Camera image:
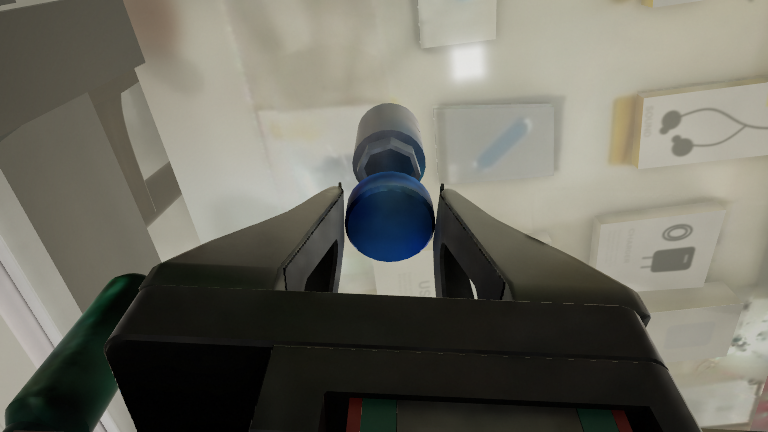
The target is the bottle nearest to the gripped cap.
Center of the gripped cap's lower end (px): (389, 210)
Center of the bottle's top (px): (389, 174)
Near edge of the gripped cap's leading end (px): (389, 171)
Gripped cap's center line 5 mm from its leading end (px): (389, 218)
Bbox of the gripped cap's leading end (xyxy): [346, 171, 432, 246]
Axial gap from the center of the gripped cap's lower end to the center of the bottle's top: 17.5 mm
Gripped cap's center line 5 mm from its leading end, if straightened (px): (389, 218)
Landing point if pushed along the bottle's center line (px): (389, 185)

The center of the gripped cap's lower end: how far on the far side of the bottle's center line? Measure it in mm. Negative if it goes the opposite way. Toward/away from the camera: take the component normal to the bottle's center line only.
4.0

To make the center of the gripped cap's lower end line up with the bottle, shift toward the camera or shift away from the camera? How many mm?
4.0 mm toward
